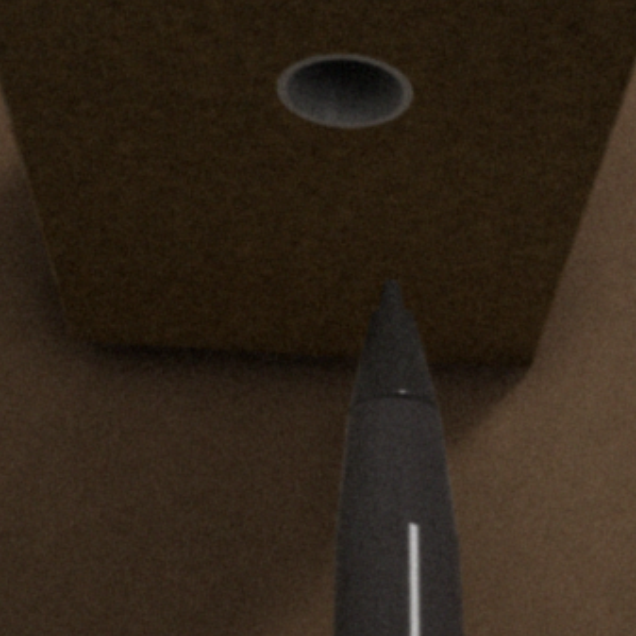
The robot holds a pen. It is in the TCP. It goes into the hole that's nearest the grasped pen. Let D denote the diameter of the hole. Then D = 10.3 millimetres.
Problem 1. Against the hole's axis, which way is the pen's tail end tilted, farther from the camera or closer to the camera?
closer
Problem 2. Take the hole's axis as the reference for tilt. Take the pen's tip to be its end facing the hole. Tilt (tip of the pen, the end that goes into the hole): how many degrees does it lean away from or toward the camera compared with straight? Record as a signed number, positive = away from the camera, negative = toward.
4.9°
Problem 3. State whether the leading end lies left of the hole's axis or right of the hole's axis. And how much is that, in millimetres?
4.7 mm right
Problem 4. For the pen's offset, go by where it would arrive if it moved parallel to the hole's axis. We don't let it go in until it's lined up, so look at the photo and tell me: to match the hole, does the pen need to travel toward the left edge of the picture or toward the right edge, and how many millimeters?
Toward the left edge, 4.7 mm
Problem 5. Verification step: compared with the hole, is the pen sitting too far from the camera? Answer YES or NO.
YES
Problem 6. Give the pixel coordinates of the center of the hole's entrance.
(344, 92)
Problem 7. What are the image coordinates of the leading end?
(390, 279)
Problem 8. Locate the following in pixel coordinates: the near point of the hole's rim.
(345, 59)
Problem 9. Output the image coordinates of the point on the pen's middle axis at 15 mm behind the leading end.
(394, 454)
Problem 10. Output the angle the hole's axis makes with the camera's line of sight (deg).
57.6
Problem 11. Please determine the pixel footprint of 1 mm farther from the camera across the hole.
6.1
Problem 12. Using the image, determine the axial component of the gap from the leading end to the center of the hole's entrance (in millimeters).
16.1
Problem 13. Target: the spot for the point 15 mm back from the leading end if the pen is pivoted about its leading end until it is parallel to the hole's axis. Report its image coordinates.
(384, 460)
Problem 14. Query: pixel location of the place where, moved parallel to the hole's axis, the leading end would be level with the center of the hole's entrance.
(397, 113)
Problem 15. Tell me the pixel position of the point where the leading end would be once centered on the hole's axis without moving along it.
(334, 260)
